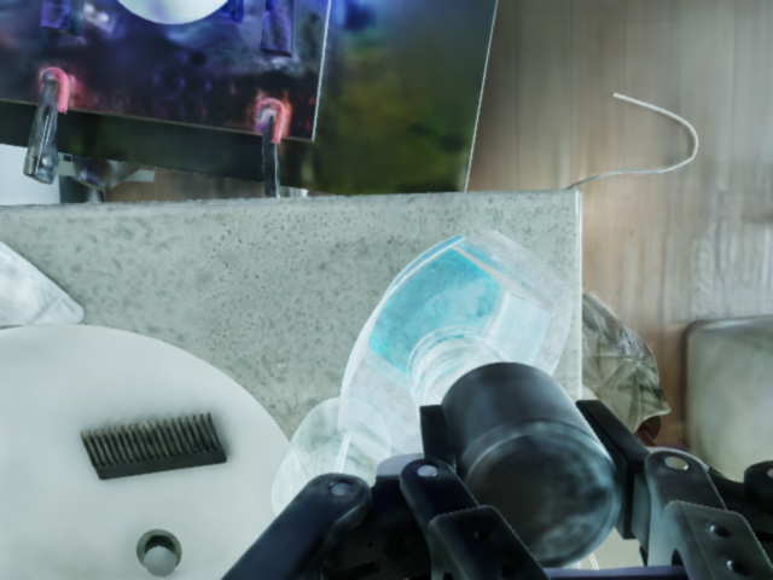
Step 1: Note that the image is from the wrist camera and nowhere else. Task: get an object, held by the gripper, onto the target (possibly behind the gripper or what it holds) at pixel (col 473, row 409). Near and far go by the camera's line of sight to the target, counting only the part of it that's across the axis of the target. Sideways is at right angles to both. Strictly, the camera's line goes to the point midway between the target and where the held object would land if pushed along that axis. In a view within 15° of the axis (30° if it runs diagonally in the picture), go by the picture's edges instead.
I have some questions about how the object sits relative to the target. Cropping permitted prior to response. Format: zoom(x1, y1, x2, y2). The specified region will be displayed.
zoom(390, 260, 660, 530)
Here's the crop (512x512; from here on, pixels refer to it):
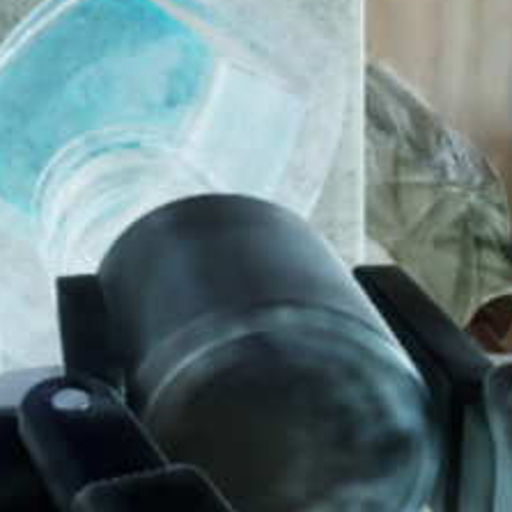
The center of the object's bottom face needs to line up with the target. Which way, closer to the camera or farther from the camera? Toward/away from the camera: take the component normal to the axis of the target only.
Closer
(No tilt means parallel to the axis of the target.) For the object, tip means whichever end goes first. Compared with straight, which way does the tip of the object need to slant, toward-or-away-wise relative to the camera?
Away from the camera
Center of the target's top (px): (158, 282)
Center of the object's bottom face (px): (218, 311)
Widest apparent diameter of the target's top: 204 px
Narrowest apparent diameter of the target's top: 194 px
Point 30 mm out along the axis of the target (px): (184, 348)
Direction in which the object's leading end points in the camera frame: [0.03, -0.19, 0.98]
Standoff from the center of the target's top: 0.0064 m
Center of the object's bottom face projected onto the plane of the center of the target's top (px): (211, 298)
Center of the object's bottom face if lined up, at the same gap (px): (163, 295)
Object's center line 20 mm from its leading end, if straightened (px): (243, 357)
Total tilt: 5.6 deg
